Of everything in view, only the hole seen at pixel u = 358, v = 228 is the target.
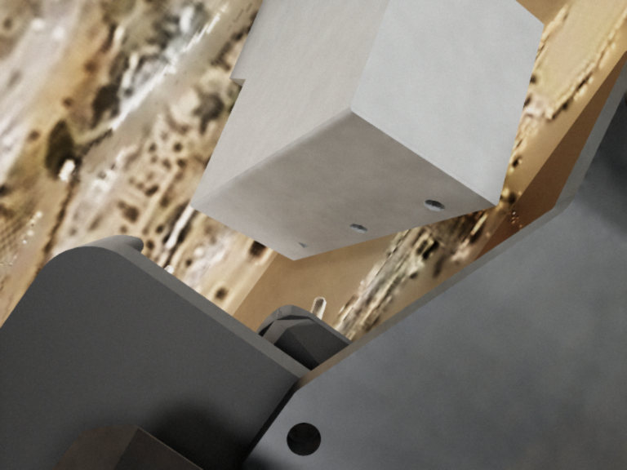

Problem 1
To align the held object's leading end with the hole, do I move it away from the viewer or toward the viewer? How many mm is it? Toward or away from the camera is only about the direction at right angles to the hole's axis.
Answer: 17.1 mm toward
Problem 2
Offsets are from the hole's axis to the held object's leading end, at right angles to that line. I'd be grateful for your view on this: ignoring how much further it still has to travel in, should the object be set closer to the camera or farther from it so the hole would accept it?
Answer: closer
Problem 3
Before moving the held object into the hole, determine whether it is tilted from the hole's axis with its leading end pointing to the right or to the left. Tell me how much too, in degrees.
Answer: 1° left
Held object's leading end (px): (321, 298)
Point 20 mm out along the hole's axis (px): (336, 295)
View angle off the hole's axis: 68°
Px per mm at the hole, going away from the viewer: 1.4
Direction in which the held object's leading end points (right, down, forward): [0.29, -0.85, 0.44]
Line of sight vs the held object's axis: 69°
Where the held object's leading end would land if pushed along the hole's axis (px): (339, 244)
